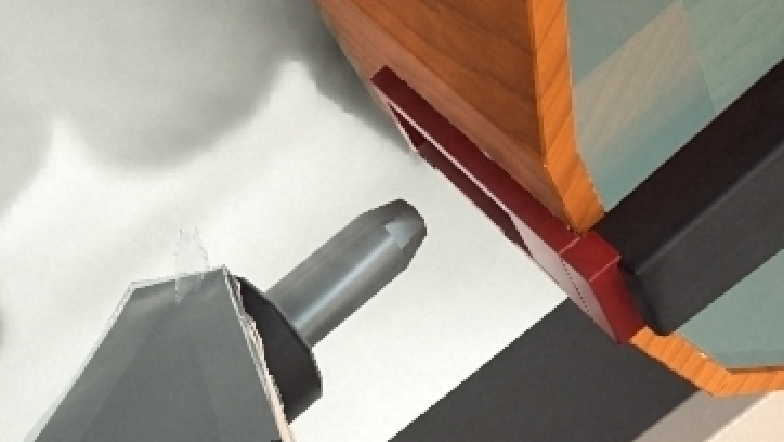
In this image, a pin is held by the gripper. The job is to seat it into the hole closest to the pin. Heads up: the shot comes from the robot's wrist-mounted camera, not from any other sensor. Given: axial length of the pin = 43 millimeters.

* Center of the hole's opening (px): x=459, y=178
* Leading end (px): x=411, y=216
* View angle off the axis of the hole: 83 deg
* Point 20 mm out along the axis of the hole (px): x=335, y=282
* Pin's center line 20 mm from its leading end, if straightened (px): x=278, y=327
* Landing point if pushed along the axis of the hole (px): x=469, y=167
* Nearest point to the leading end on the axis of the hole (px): x=406, y=222

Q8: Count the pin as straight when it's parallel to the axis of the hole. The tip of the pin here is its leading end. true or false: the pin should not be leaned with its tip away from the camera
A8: true

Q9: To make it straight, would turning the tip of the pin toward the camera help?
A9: Yes

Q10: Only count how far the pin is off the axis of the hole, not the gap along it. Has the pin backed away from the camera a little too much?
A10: No

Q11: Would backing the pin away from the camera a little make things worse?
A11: No
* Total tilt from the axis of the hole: 18 deg
